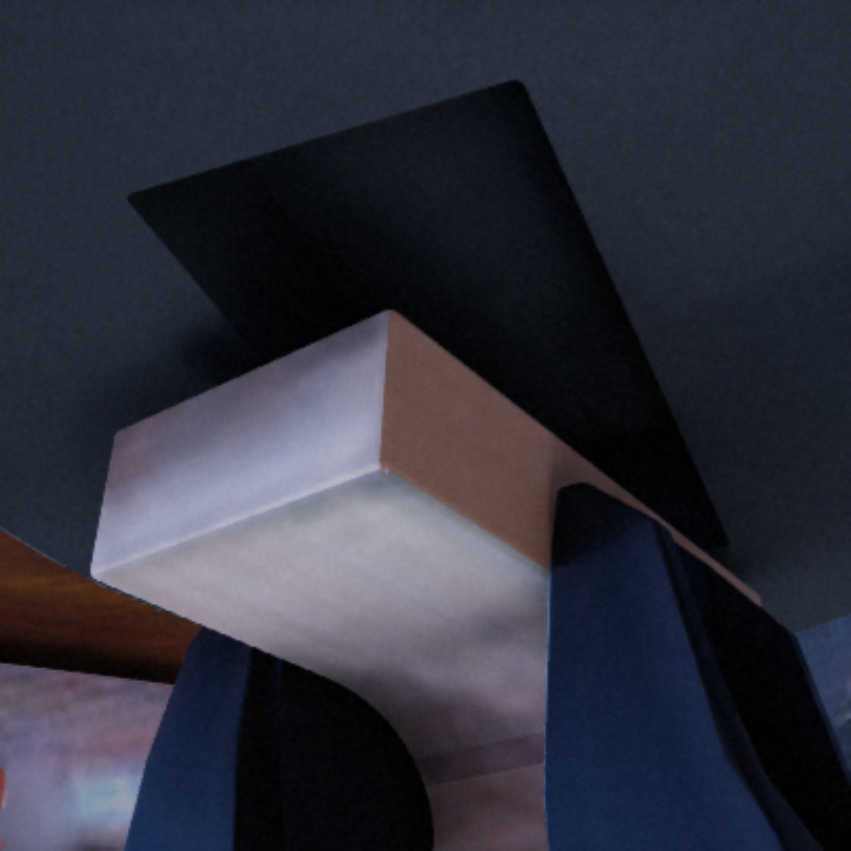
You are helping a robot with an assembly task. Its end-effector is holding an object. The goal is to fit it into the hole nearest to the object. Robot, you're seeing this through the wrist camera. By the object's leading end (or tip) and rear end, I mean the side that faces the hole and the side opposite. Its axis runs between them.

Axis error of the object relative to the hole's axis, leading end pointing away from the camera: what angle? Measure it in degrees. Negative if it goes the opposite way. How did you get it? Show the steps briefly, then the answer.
Leading end at [477, 521]
20 mm back along its center line: [472, 729]
If it were straight, that would be at [466, 721]
The difference has a component of 8.2 px farther from the camera
At about 4.73 px/mm, that's 8.2 / 4.73 = 1.7 mm
Its rear end leans asin(1.7 / 20) = 5° that way, so its leading end points closer to the camera
=> -5
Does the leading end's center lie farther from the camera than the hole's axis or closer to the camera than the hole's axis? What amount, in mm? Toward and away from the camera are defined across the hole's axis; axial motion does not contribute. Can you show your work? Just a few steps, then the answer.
Leading end at [477, 521], hole at [480, 401]
Gap along the axis ≈ 4.8 mm
Pushed straight in, it lands at [479, 479]
Its miss has a component of 77.6 px farther from the camera
Scale that way ≈ 6.48 px/mm
Offset = 77.6 / 6.48 = 12.0 mm
=> 12.0 mm farther
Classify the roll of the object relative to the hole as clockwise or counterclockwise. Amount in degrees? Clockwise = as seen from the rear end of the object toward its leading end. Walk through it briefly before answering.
Across its leading end, its midline runs from [356, 560] to [614, 476]
Matched to the hole, that would run from [335, 546] to [630, 494]
So it's rolled about 14° counterclockwise
=> 14° counterclockwise
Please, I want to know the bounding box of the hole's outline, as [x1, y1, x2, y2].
[123, 77, 731, 591]
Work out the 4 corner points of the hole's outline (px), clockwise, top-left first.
[123, 195], [521, 77], [731, 545], [456, 591]
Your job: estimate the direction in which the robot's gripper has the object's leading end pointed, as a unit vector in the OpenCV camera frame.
[0.00, -0.88, 0.47]
